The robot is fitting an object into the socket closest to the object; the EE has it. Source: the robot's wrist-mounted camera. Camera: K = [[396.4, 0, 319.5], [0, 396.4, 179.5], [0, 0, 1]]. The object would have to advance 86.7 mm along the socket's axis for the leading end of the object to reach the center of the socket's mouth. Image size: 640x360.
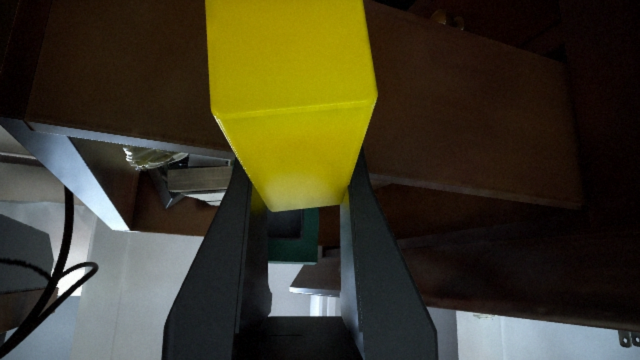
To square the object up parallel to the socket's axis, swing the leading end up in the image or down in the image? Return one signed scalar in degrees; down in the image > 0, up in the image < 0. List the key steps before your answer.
Leading end at (302, 172)
50 mm back along its center line: (297, 116)
If it were straight, that would be at (309, 118)
The difference has a component of 1.0 px up in the image
At about 3.81 px/mm, that's 1.0 / 3.81 = 0.3 mm
Its rear end leans asin(0.3 / 50) = 0° that way
Final answer: 0
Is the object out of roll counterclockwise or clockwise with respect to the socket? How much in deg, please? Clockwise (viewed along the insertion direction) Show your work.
Across its leading end, its midline runs from (265, 176) to (339, 167)
Matched to the socket, that would run from (264, 170) to (340, 173)
So it's rolled about 8° counterclockwise
Final answer: 8° counterclockwise
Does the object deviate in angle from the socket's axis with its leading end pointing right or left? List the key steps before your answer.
Leading end at (302, 172)
50 mm back along its center line: (297, 116)
If it were straight, that would be at (309, 118)
The difference has a component of 11.7 px left
At about 4.09 px/mm, that's 11.7 / 4.09 = 2.9 mm
Its rear end leans asin(2.9 / 50) = 3° that way, so its leading end points right
Final answer: Right
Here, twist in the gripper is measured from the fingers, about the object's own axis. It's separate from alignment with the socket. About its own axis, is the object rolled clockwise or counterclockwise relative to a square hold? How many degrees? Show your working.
Across its leading end, its midline runs from (265, 176) to (339, 167)
Square in the fingers, that would run from (264, 171) to (340, 172)
So it's rolled about 7° counterclockwise
Final answer: 7° counterclockwise
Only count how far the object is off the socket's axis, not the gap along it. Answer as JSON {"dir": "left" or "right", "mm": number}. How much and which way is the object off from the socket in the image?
{"dir": "right", "mm": 11.8}
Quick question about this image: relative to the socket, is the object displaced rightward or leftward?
It's displaced rightward.
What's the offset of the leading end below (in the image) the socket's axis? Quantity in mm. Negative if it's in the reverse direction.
-0.6
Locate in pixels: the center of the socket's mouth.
(276, 212)
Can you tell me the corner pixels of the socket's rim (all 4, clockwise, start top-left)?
(253, 186), (303, 188), (301, 238), (249, 236)
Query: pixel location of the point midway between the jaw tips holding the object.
(305, 103)
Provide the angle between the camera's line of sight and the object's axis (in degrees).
16
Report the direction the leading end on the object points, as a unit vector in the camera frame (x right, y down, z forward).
[-0.02, 0.25, 0.97]
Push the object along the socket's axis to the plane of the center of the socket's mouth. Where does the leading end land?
(297, 211)
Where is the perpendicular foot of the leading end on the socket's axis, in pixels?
(269, 172)
